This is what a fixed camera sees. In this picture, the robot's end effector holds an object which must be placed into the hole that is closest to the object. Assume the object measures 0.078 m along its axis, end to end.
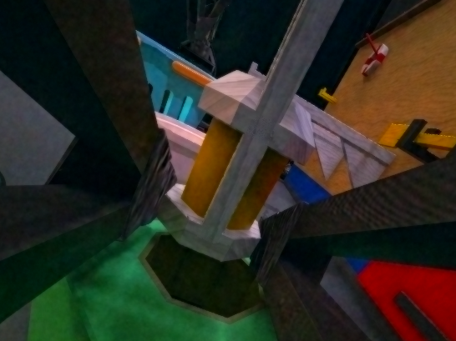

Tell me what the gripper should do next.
Shift the object 5.8 mm right and 6.5 mm to the near side. Then slide it straight in.
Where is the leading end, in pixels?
[207, 230]
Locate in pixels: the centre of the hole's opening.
[208, 267]
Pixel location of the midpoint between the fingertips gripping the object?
[213, 211]
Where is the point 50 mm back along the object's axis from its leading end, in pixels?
[289, 59]
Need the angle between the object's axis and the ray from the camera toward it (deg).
65°
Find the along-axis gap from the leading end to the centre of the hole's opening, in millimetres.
8.4 mm
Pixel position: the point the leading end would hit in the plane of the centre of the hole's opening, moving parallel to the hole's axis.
[197, 250]
